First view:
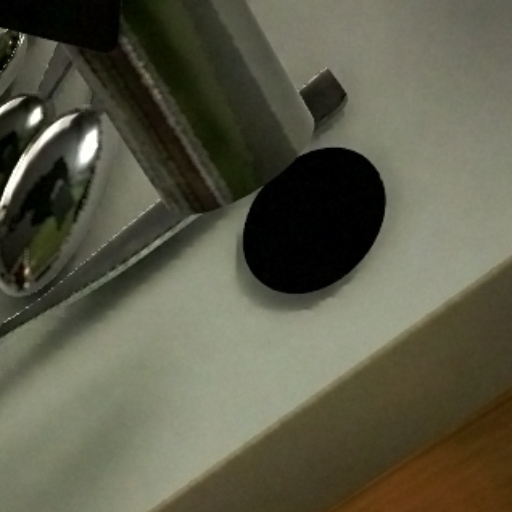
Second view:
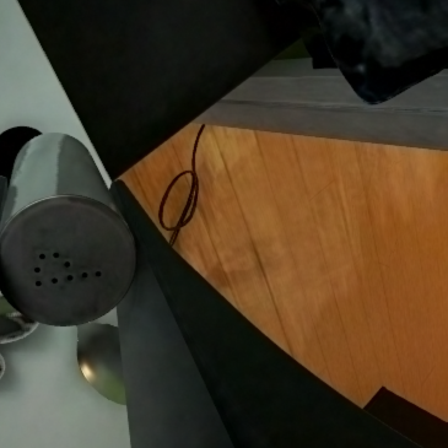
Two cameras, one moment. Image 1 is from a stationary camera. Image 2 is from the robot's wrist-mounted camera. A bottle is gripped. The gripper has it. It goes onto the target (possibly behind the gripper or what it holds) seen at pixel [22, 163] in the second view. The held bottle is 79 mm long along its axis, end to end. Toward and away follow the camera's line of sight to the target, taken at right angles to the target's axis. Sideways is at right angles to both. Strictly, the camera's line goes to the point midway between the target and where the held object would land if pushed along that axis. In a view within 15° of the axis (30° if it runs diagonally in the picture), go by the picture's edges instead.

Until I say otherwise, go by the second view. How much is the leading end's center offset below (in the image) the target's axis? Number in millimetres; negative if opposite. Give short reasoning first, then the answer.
Leading end at (54, 173), target at (22, 163)
Gap along the axis ≈ 27.6 mm
Pushed straight on, it lands at (26, 162)
Its miss has a component of 2.5 px up in the image
Scale that way ≈ 2.25 px/mm
Offset = 2.5 / 2.25 = 1.1 mm
=> -1.1

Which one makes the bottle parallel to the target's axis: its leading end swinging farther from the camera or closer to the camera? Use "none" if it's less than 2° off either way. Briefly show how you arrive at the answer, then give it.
Leading end at (54, 173)
50 mm back along its center line: (59, 218)
If it were straight, that would be at (131, 203)
The difference has a component of 51.0 px closer to the camera
At about 2.83 px/mm, that's 51.0 / 2.83 = 18.0 mm
Its tail end leans asin(18.0 / 50) = 21° that way, so its leading end points farther from the camera
=> Closer

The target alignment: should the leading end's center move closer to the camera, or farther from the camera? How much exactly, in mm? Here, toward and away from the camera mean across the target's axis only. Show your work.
The second view: leading end at (54, 173), target at (22, 163)
The first view: leading end at (238, 160), target at (311, 218)
Let g be the gap along the axis, d the offset away from the second view's camera, and s the offset downward in the second view
s ≈ -1.1 mm
In the second view it looks 13.0 mm out along the axis: 0.42 g + 0.91 d + 0.01 s = 13.0
In the first view it looks 17.4 mm out along the axis: 0.67 g - 0.25 d + 0.69 s = 17.4
Solving: g = 27.7 mm, d = 1.5 mm
=> 1.5 mm closer

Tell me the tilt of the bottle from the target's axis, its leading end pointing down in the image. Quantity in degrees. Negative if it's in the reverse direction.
-13
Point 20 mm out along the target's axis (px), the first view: (259, 171)
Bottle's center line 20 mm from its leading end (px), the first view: (184, 72)
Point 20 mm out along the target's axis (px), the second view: (41, 171)
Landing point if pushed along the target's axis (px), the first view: (311, 226)
